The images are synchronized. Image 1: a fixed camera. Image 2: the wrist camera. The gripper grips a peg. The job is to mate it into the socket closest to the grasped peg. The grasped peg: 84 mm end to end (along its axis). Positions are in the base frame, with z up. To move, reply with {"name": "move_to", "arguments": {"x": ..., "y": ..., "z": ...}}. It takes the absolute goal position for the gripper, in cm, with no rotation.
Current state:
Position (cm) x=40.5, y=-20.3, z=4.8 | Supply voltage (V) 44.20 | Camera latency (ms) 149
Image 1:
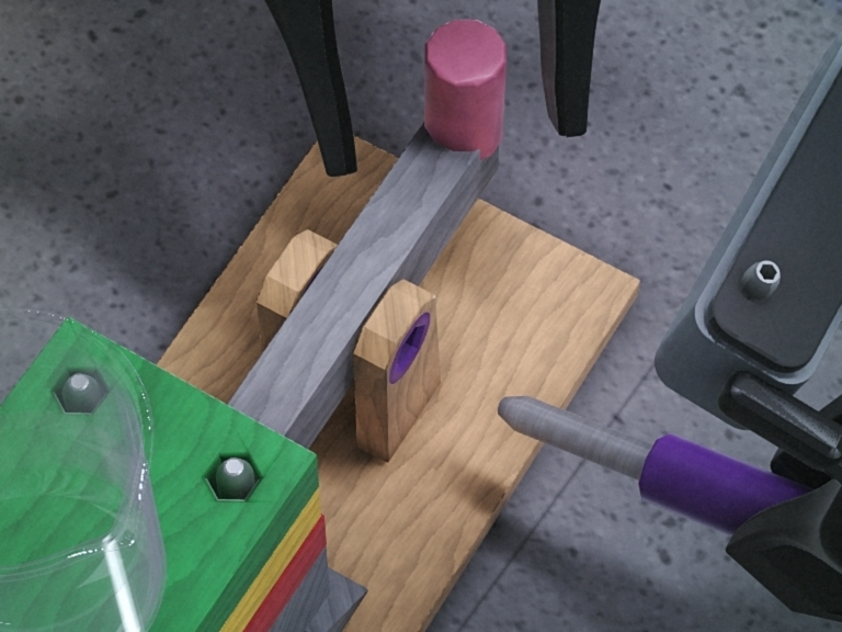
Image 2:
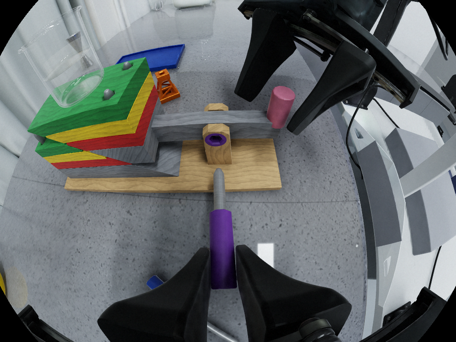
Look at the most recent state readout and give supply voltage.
44.20 V
